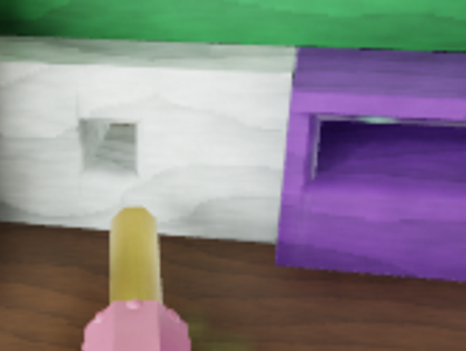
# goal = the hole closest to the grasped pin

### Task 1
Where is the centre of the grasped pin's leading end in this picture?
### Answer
(133, 216)
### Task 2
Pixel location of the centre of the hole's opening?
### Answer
(110, 149)
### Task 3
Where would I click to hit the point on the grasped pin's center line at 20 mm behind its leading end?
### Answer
(135, 296)
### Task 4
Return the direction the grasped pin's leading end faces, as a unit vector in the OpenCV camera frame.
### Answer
[0.04, -0.58, 0.82]
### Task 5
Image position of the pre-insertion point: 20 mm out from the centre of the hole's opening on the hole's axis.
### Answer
(77, 218)
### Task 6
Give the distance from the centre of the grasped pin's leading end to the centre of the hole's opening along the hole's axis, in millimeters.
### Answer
8.7 mm
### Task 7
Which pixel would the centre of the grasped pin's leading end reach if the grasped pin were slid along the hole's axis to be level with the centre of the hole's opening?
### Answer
(144, 187)
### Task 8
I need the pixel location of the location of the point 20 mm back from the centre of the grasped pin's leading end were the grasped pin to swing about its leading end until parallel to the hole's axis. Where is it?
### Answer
(102, 296)
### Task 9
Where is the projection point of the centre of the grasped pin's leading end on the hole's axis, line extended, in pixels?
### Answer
(97, 177)
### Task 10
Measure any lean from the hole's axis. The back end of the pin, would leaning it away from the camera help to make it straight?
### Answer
Yes
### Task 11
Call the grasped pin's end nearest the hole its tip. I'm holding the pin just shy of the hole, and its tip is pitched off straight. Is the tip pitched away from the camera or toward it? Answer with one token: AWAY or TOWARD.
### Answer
AWAY
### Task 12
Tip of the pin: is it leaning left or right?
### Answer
Left.
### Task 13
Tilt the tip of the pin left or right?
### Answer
Right
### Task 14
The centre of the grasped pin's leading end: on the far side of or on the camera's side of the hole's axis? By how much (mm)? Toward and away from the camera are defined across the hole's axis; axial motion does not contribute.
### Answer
far side, 3.2 mm
